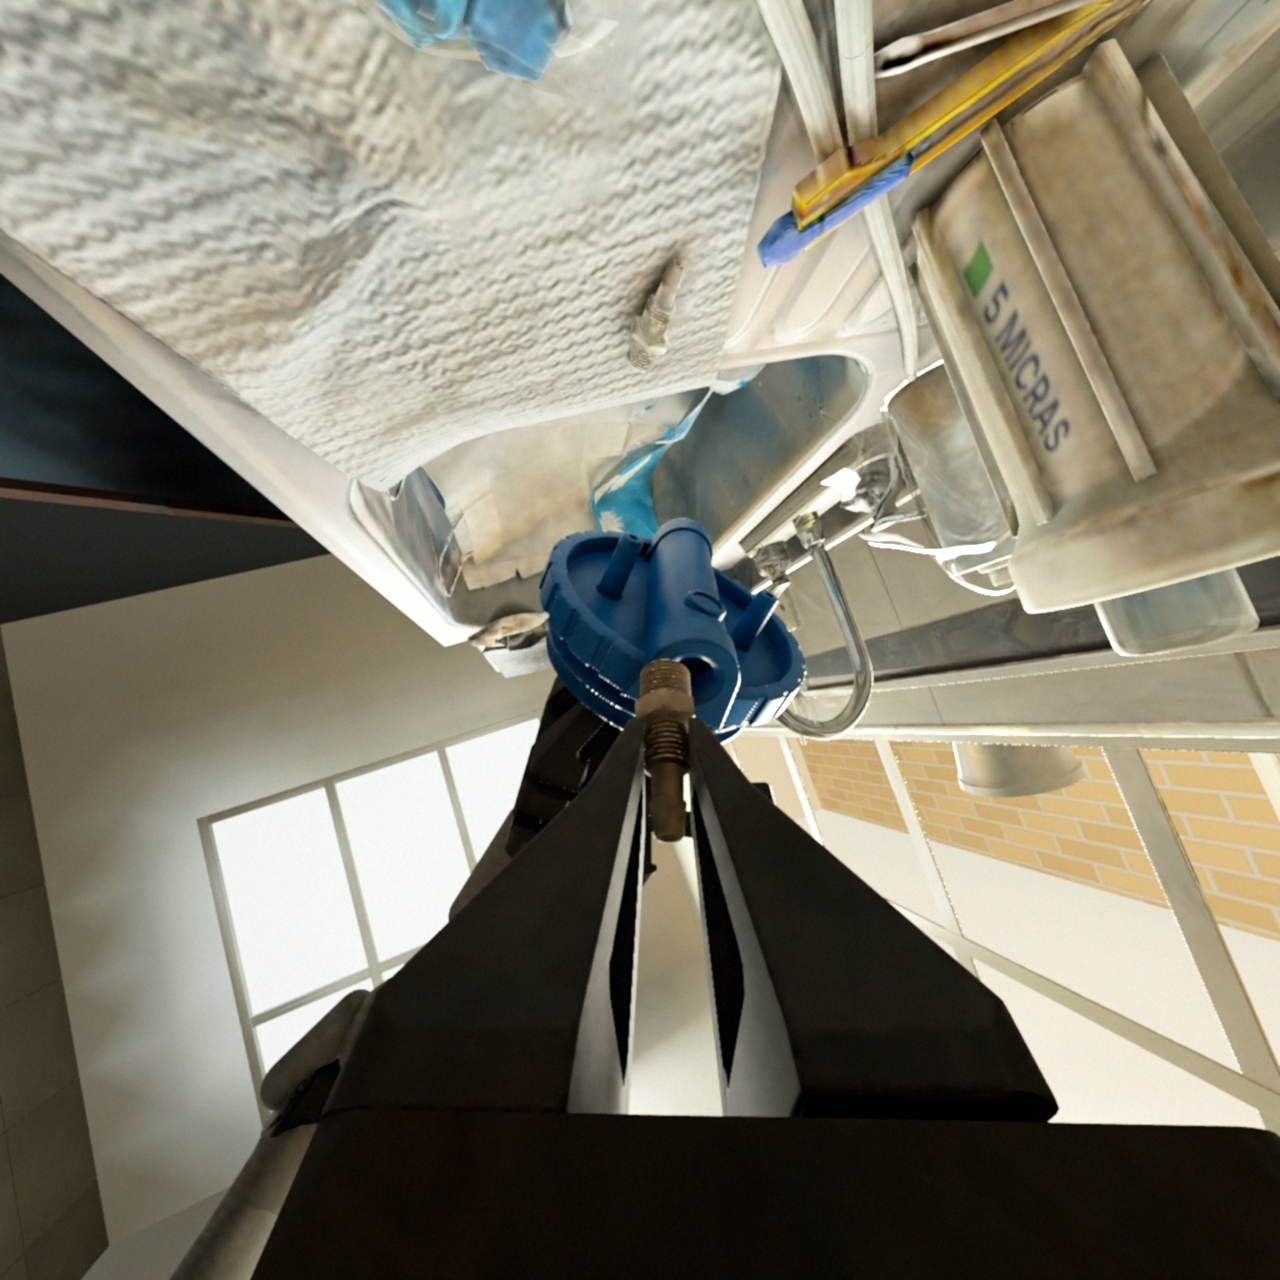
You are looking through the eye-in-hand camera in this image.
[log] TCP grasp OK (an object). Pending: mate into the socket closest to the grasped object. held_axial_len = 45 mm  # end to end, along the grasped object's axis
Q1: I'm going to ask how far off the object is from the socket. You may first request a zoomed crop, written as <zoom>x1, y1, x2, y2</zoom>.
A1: <zoom>510, 580, 800, 870</zoom>
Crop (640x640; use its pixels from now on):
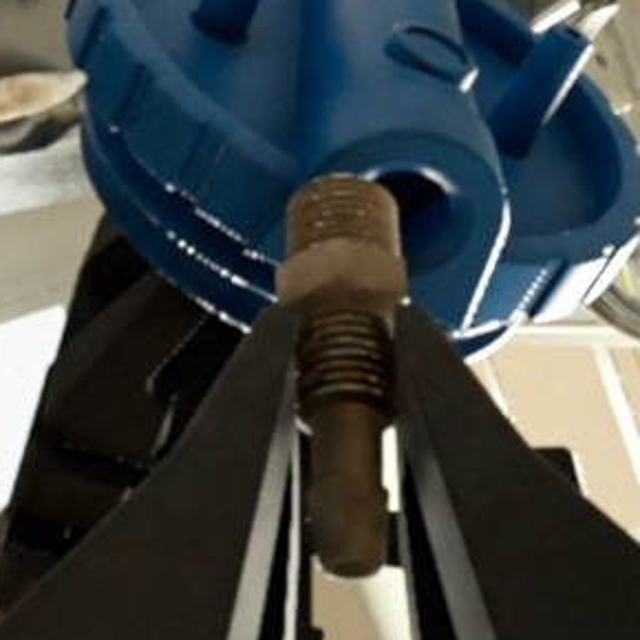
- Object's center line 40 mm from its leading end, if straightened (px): [341, 469]
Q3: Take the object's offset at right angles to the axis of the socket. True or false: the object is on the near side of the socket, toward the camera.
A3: True
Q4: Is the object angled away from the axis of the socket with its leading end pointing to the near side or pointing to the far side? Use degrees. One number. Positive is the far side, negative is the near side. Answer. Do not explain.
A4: -13
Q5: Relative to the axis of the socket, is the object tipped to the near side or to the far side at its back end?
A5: Far side
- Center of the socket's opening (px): [401, 221]
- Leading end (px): [341, 208]
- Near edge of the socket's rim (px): [400, 167]
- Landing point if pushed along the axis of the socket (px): [341, 171]
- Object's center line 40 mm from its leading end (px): [350, 523]
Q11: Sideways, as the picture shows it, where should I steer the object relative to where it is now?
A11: Further right
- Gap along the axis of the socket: 8.1 mm
